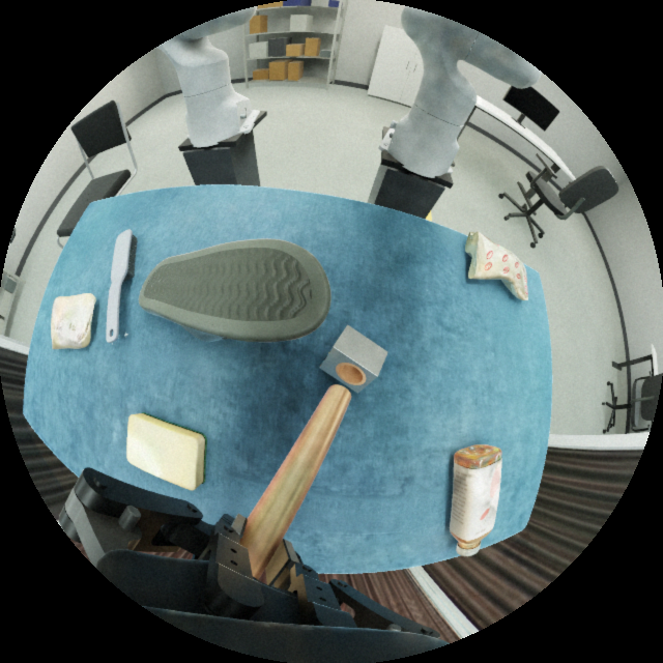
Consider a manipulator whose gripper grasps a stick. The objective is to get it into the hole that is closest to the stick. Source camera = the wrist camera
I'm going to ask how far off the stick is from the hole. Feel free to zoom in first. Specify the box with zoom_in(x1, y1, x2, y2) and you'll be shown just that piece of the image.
zoom_in(230, 350, 390, 510)
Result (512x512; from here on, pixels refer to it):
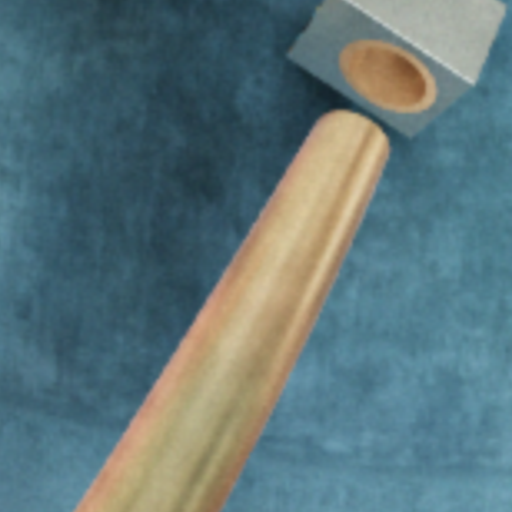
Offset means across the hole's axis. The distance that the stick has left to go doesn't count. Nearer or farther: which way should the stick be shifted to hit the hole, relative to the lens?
Farther
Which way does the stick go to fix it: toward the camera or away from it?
Away from the camera, 4.6 mm.
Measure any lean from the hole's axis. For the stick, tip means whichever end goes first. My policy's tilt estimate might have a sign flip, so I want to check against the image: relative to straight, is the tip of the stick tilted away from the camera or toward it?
The tip is tilted away from the camera.
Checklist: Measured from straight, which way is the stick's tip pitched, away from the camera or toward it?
The tip is pitched 11.8° away from the camera.
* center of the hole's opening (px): [387, 77]
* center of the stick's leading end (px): [352, 140]
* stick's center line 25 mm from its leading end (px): [321, 201]
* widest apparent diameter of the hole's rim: 84 px
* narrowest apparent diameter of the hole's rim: 49 px
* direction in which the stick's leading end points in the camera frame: [0.36, -0.46, 0.81]
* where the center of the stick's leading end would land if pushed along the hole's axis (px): [390, 70]
